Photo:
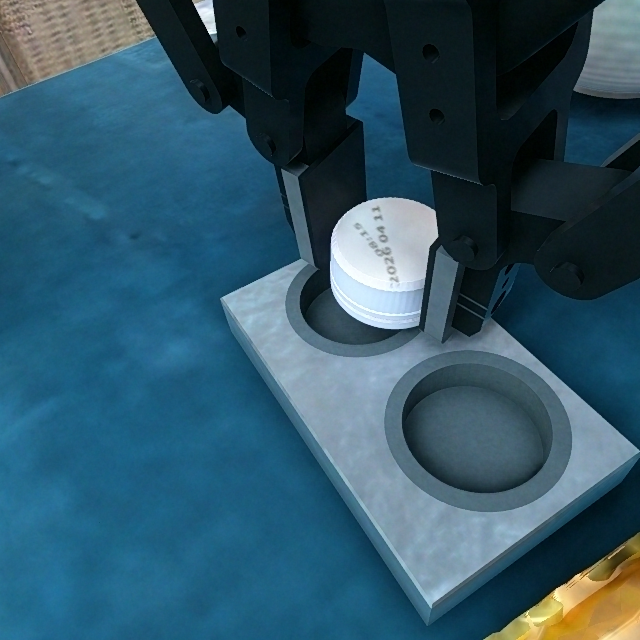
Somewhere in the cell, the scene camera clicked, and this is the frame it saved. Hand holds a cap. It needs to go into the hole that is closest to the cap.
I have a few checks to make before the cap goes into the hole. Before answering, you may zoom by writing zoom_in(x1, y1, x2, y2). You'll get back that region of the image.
zoom_in(260, 130, 540, 410)
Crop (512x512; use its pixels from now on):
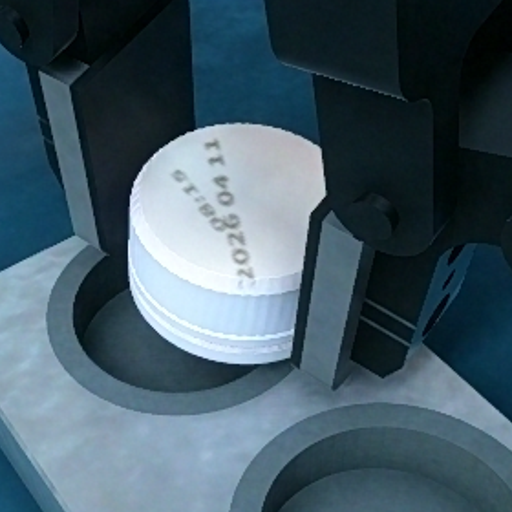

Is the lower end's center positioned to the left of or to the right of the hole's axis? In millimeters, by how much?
Right, 8.9 mm

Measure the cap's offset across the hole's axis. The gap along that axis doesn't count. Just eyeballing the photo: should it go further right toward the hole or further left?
It should go further left.

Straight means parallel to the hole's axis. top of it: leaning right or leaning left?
right

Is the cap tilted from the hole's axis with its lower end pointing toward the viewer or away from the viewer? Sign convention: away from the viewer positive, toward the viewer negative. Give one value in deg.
4

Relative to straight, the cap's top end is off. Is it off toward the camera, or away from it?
toward

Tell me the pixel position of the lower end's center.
x=238, y=275

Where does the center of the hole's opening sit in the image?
x=181, y=305

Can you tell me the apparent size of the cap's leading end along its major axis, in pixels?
220 px

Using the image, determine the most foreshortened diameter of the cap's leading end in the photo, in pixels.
166 px

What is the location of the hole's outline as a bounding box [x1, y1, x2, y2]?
[72, 230, 291, 392]

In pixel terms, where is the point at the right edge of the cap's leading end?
x=348, y=278

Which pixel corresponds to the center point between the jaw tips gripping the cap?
x=240, y=243

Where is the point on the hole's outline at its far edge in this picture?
x=180, y=229

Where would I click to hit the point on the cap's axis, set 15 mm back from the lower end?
x=248, y=205

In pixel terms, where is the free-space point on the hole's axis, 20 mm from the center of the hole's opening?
x=174, y=209

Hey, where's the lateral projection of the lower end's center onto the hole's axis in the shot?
x=179, y=282

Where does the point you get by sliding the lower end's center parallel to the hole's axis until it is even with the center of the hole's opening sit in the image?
x=238, y=299
